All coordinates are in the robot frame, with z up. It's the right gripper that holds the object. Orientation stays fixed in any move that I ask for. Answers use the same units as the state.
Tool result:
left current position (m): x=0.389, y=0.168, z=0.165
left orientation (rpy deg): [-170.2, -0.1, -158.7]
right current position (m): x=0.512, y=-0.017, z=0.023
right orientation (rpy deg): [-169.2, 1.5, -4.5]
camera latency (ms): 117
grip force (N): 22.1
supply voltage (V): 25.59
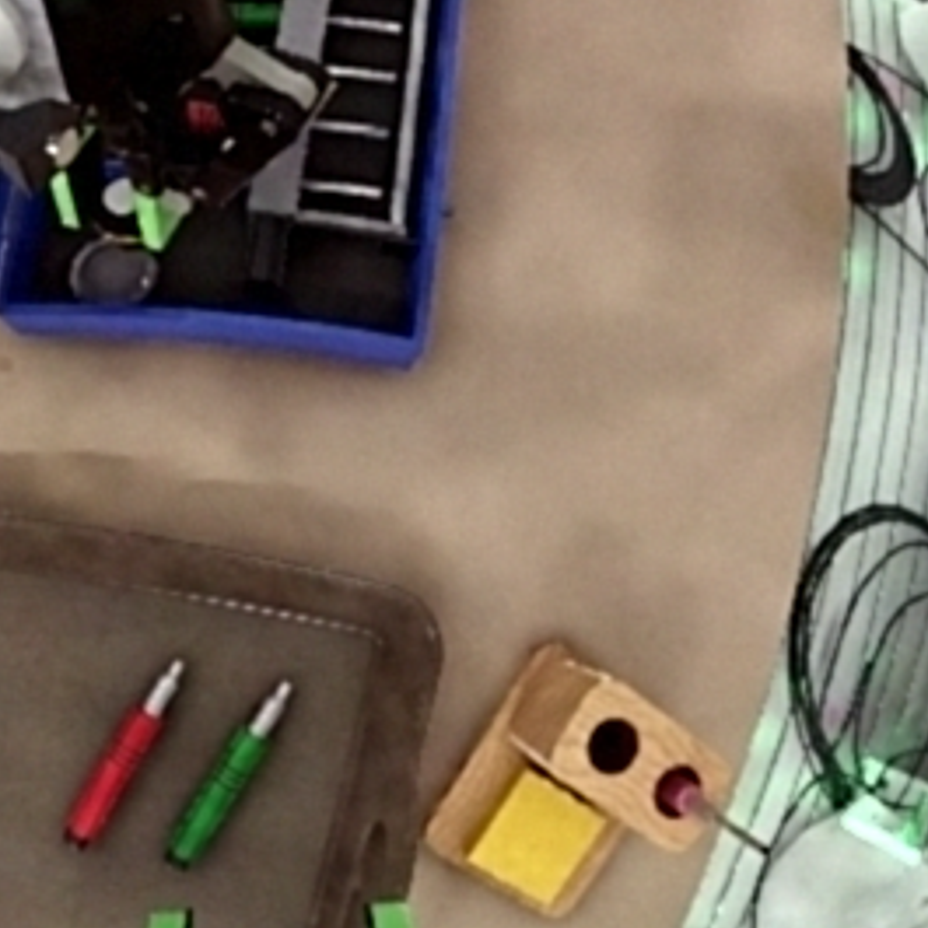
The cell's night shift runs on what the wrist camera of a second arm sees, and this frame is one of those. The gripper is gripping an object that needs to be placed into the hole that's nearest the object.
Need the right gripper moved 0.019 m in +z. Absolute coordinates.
x=0.512, y=-0.017, z=0.042
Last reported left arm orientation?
[-170.2, -0.1, -158.7]
